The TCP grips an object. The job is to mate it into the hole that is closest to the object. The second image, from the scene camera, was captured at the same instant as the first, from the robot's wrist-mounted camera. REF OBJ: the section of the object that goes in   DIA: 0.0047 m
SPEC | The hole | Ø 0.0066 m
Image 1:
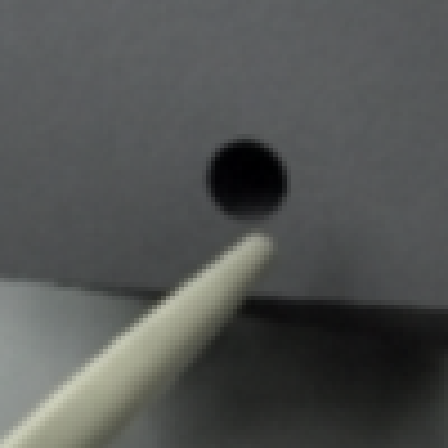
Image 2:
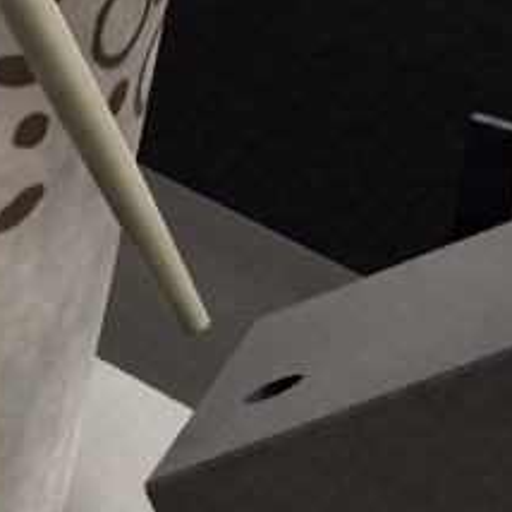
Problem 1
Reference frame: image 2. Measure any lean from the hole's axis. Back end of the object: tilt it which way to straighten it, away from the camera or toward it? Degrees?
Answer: Toward the camera, 7°

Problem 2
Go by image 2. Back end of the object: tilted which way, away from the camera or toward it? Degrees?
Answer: Away from the camera, 7°

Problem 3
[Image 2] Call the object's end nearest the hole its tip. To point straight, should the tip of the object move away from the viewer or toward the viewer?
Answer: away

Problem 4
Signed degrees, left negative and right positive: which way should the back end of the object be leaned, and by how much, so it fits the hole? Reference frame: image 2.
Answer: +4°

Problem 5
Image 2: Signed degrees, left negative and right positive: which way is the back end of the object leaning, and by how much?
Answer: -4°

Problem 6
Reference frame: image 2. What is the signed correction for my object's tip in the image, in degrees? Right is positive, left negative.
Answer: -4°

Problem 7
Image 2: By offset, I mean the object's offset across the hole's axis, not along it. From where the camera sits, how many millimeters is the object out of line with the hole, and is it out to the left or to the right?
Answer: 4.3 mm, to the left

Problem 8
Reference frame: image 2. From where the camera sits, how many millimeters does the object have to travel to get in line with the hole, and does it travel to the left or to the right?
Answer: 4.3 mm, to the right

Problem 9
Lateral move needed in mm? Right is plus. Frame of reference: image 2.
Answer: 4.3 mm

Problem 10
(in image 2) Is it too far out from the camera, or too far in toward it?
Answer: Too far in toward the camera, 2.2 mm.

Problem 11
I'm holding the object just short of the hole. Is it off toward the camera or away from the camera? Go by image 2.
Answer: It's off toward the camera.

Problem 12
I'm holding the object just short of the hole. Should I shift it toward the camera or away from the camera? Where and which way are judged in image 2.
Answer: I should shift it away from the camera.
